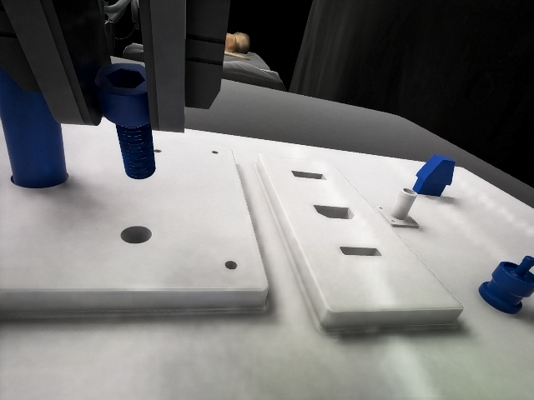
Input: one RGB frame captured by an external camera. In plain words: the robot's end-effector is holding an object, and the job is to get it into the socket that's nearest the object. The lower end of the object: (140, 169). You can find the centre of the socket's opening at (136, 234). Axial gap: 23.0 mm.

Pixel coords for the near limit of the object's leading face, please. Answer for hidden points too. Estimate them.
(141, 180)

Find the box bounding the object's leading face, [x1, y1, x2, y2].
[125, 159, 155, 180]

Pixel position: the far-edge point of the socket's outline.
(136, 226)

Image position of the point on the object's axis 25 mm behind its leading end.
(128, 91)

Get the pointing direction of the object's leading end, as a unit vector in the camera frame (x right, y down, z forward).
[-0.21, 0.60, 0.77]

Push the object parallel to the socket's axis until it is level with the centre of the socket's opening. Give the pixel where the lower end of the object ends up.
(139, 234)

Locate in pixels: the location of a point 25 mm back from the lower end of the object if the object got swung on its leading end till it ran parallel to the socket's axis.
(141, 76)

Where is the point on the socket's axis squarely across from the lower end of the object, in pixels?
(136, 169)

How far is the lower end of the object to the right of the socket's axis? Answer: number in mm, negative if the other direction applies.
1.0

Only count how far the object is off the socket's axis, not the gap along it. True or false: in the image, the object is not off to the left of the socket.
True

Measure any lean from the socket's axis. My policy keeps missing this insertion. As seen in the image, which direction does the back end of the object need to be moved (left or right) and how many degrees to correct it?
Right, 6.1 degrees

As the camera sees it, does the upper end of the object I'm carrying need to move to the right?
Yes

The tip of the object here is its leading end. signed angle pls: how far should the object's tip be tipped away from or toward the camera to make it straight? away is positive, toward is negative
-21.2°
